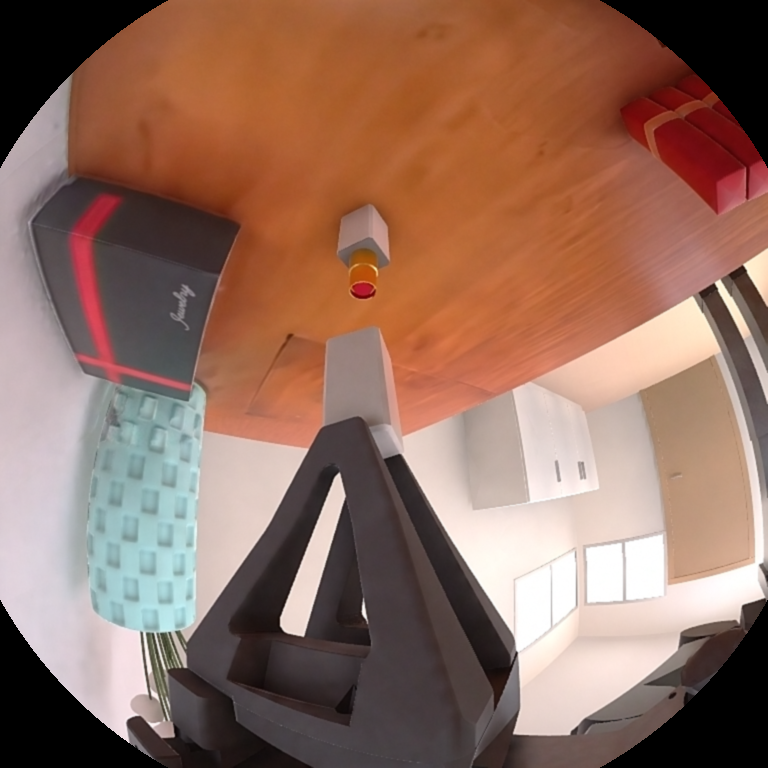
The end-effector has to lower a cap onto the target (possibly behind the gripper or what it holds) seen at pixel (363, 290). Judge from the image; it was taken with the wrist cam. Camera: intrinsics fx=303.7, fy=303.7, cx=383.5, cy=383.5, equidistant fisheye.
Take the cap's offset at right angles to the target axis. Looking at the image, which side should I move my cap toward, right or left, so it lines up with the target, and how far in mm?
Right, 1 mm

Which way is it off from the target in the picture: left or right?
Left

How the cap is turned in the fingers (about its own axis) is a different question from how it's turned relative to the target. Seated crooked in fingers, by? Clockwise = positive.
+13°

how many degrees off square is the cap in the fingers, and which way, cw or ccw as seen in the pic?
13° cw

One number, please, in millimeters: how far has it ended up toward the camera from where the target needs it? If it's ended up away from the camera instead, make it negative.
+3 mm

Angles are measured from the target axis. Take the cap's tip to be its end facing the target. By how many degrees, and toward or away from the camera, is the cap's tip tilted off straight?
15 degrees, away from the camera.

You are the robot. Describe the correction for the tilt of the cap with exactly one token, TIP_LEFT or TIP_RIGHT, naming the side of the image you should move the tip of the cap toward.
TIP_RIGHT
